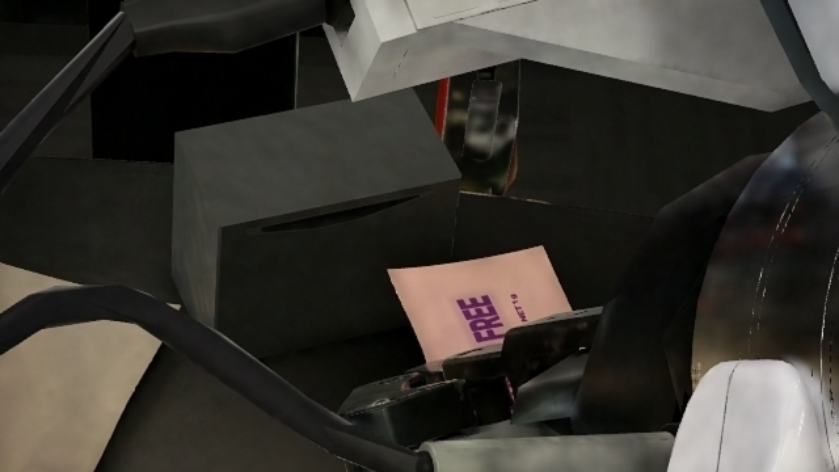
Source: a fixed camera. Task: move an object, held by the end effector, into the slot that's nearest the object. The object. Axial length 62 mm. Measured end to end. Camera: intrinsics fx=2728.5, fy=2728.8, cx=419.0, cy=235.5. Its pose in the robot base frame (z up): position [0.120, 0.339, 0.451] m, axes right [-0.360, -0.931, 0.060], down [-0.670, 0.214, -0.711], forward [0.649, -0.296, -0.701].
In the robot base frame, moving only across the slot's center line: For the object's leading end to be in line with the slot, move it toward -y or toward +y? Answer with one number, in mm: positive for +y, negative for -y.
24

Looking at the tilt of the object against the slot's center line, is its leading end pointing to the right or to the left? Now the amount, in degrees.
right, 4°

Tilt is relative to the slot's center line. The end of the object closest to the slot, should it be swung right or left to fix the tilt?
It should be swung left.

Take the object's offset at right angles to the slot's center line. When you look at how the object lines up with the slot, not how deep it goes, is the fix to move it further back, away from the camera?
No

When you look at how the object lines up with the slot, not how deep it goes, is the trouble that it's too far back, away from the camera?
Yes

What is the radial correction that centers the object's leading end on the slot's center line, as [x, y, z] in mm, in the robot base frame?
[0.0, 24.1, 7.3]

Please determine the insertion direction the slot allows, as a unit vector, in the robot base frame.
[1.00, 0.00, 0.00]
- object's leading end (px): (464, 259)
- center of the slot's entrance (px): (340, 217)
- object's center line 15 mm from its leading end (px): (486, 308)
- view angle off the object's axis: 50°
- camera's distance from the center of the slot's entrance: 58.9 cm
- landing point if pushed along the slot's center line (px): (442, 217)
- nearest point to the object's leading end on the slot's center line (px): (362, 259)
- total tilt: 4°
